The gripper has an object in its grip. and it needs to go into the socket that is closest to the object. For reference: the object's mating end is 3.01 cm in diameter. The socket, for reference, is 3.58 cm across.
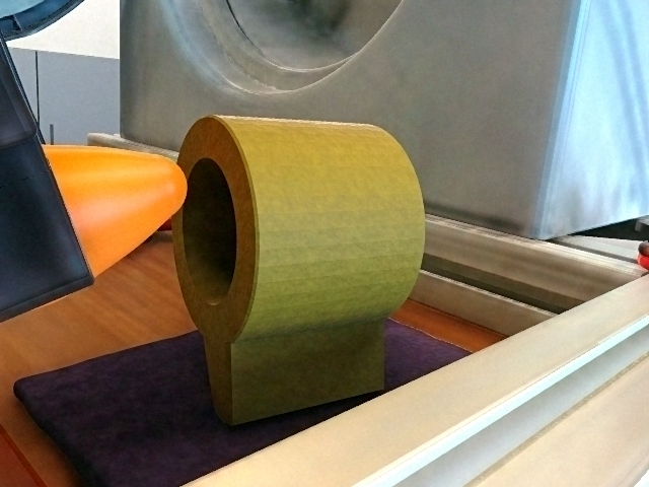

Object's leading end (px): [184, 177]
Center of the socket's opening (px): [206, 231]
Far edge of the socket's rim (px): [182, 229]
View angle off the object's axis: 76°
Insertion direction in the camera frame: [0.85, -0.06, 0.53]
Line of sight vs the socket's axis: 69°
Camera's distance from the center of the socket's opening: 14.6 cm
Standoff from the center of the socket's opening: 6.8 mm
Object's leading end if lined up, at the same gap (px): [179, 233]
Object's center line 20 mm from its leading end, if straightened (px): [92, 177]
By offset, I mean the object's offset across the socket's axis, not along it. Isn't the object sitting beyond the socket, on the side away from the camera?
No
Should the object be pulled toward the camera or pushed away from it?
pushed
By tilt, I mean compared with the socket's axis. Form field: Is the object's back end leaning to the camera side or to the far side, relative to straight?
The back end leans 6° to the far side.
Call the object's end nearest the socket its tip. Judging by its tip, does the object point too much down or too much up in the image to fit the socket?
up
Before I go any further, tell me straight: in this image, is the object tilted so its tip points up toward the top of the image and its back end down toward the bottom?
Yes
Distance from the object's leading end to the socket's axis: 13.9 mm
